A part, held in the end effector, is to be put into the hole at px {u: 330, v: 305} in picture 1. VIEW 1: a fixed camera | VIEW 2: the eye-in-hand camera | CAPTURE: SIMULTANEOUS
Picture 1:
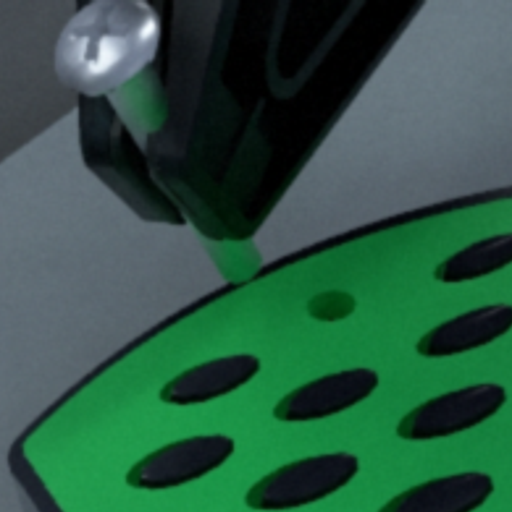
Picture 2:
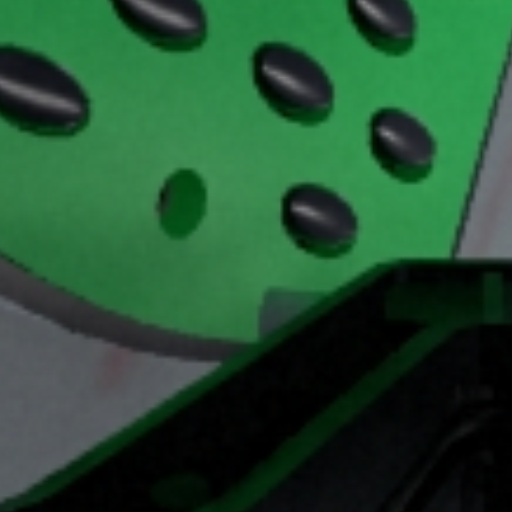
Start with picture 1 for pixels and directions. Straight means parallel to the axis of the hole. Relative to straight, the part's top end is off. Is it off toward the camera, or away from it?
toward
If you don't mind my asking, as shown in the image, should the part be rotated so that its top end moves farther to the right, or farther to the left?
Its top end should move 14.1° farther to the right.
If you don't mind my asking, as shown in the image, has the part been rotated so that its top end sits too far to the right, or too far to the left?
Its top end sits 14.1° too far to the left.
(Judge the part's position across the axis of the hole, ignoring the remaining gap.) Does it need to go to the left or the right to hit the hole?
right
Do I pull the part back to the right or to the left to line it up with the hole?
right
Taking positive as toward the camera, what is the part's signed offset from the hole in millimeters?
-1.8 mm
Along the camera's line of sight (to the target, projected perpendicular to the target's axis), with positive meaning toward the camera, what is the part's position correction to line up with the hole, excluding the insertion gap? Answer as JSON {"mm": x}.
{"mm": 1.8}
